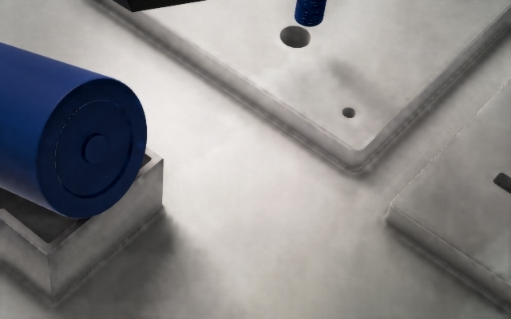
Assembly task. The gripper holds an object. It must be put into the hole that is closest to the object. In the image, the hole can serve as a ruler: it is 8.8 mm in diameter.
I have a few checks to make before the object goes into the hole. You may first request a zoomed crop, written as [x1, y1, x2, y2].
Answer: [270, 0, 370, 100]
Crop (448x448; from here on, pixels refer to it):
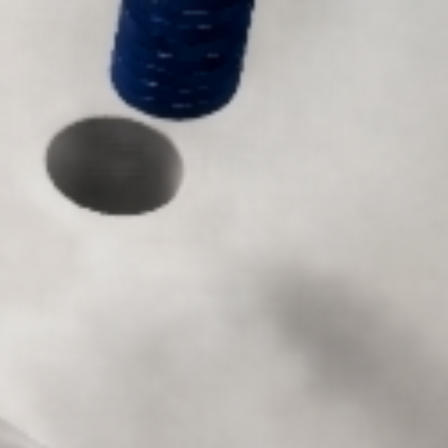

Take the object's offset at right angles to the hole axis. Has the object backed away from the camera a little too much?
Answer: No

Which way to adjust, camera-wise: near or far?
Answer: Far.

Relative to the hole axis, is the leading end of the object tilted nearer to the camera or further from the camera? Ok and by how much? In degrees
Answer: 0°

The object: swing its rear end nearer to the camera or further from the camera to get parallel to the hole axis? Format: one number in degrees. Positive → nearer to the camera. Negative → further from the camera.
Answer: 0
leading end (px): (174, 79)
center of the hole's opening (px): (115, 164)
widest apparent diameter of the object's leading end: 129 px
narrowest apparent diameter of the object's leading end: 87 px
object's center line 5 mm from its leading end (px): (184, 19)
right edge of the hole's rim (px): (184, 175)
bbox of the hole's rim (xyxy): [47, 117, 182, 213]
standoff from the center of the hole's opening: 10.4 mm
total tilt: 0°
